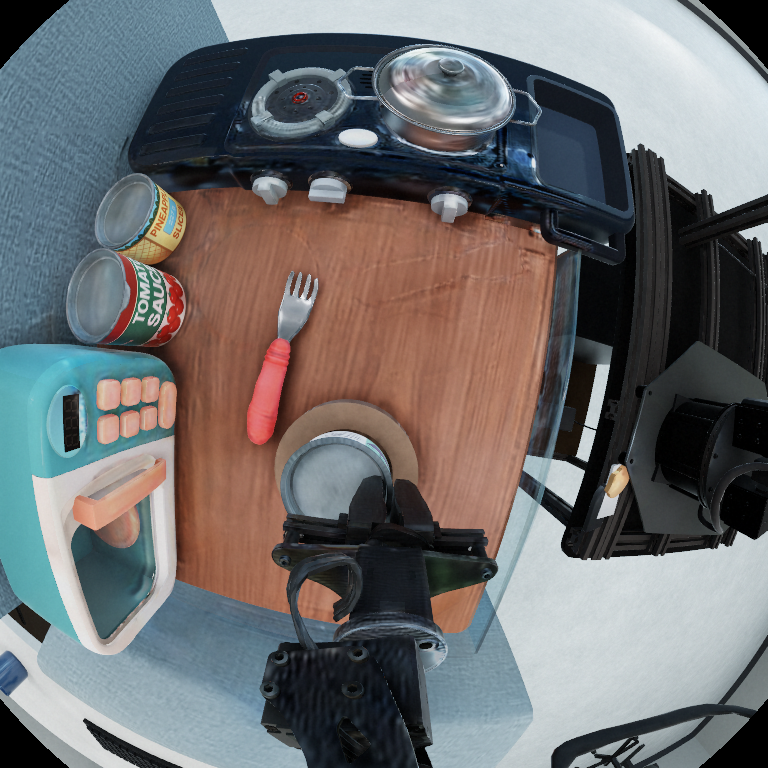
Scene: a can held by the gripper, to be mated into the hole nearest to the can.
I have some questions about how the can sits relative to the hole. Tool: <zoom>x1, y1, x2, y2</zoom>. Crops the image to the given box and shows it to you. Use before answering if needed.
<zoom>250, 390, 440, 580</zoom>
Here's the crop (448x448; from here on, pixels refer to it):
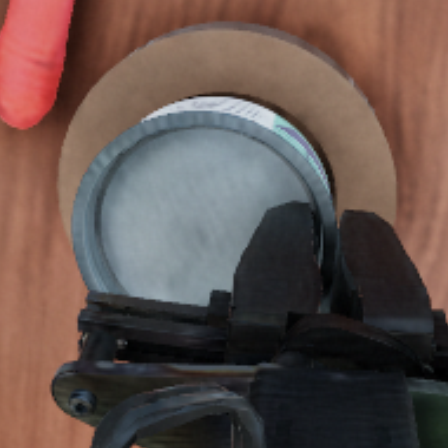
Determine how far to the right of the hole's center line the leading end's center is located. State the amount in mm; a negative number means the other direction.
-1.8
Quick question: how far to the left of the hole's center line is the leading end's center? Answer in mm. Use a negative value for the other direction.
1.8
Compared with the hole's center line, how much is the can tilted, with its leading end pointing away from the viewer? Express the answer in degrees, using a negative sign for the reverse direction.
3
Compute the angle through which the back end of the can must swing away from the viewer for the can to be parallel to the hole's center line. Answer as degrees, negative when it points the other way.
3
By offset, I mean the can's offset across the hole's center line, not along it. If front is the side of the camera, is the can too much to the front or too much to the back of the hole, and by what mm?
Too much to the front, 3.8 mm.
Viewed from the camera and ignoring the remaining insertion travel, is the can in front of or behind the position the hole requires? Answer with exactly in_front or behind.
in_front
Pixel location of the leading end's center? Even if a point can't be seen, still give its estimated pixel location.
(216, 208)
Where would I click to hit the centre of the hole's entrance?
(224, 201)
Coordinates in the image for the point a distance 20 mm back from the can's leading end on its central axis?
(207, 229)
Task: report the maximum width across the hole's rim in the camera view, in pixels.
223
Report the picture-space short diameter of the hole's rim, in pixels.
207
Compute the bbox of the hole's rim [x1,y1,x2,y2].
[114, 92, 336, 301]
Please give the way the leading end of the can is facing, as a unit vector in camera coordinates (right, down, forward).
[-0.01, -0.01, 1.00]
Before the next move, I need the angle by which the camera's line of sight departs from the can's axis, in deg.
17
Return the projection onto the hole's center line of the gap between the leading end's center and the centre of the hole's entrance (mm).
19.0
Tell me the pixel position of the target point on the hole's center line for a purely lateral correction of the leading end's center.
(219, 222)
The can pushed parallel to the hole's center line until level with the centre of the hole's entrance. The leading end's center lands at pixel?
(221, 188)
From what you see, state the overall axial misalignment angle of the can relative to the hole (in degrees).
3
